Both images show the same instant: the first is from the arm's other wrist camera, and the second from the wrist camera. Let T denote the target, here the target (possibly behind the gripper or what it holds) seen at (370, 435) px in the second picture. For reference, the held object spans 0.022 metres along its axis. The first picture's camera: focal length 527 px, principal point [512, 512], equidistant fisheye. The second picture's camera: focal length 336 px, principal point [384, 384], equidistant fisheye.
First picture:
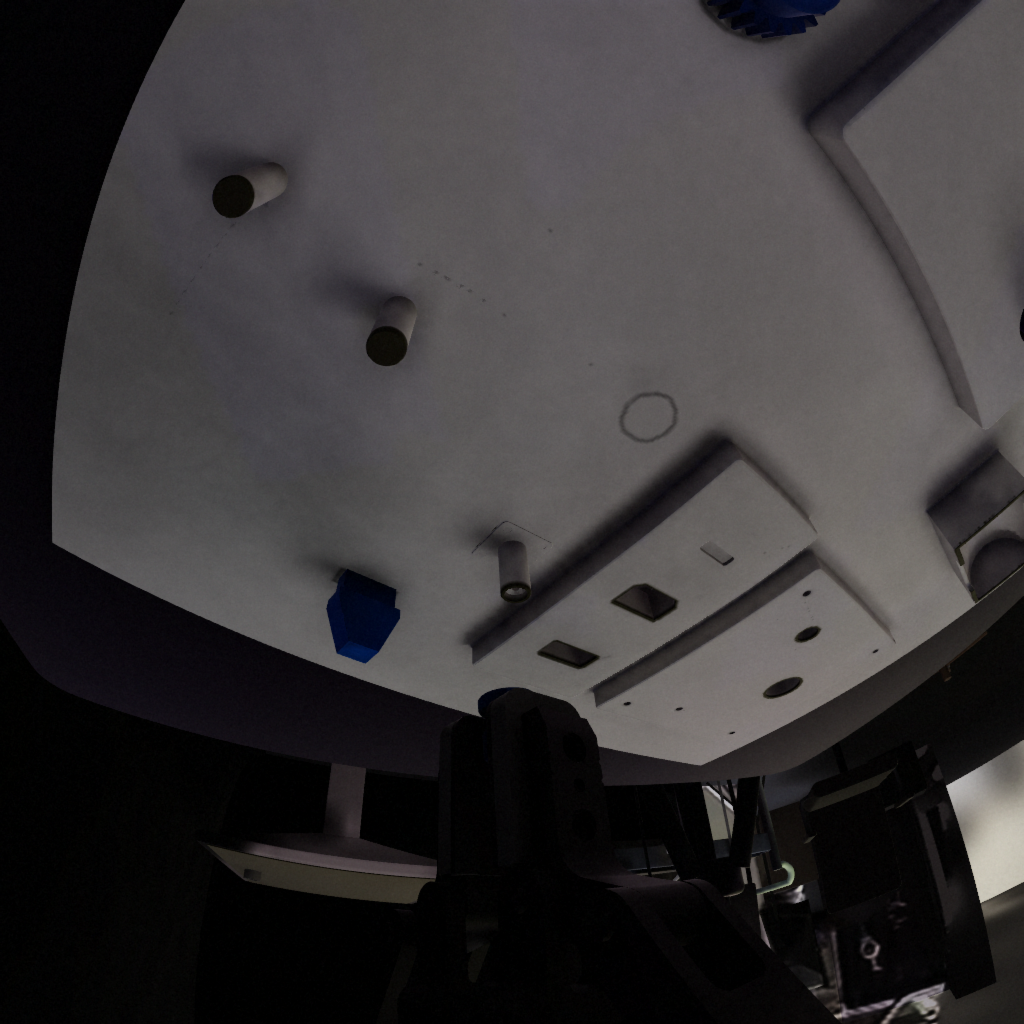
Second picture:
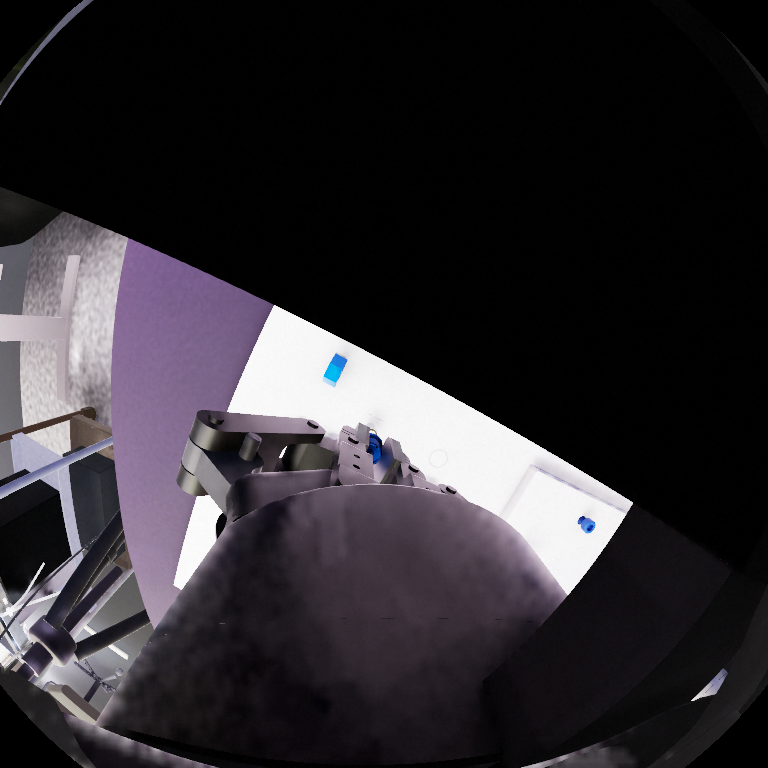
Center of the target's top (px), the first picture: [515, 594]
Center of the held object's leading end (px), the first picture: [507, 698]
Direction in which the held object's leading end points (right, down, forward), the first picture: [-0.09, -0.73, 0.68]
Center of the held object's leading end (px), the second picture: [370, 444]
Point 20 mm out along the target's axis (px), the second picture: [371, 444]
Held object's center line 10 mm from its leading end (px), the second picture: [370, 450]
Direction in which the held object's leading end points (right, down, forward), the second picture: [-0.01, -0.18, 0.98]
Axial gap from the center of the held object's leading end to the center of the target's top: 31.0 mm
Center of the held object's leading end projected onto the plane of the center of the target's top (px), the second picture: [369, 430]
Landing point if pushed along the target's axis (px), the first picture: [502, 595]

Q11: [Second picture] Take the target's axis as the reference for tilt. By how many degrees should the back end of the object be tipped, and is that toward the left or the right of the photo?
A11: 3°, toward the right.

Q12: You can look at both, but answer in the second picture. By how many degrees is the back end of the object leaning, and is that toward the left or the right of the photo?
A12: 3°, toward the left.

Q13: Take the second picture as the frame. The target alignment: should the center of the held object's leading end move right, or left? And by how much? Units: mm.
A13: 0.5 mm right

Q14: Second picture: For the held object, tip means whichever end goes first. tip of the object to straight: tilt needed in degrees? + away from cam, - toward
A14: +3°

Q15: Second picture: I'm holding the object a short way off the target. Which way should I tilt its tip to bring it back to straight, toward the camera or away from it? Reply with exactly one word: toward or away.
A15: away

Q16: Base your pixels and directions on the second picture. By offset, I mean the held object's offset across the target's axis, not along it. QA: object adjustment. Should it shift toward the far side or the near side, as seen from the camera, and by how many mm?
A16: Far side, 3.6 mm

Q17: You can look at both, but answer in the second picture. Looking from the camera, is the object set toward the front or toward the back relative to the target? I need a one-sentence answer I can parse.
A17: It is set toward the front.

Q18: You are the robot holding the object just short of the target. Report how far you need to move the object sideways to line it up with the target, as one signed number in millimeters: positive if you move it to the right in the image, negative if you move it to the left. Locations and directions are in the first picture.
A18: +3.6 mm

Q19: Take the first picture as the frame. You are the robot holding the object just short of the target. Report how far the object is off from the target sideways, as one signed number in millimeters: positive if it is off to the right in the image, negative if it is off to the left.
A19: -3.6 mm

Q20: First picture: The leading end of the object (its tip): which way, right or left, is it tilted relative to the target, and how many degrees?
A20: Left, 3°

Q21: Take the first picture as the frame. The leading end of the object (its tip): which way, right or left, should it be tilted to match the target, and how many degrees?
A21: Right, 3°
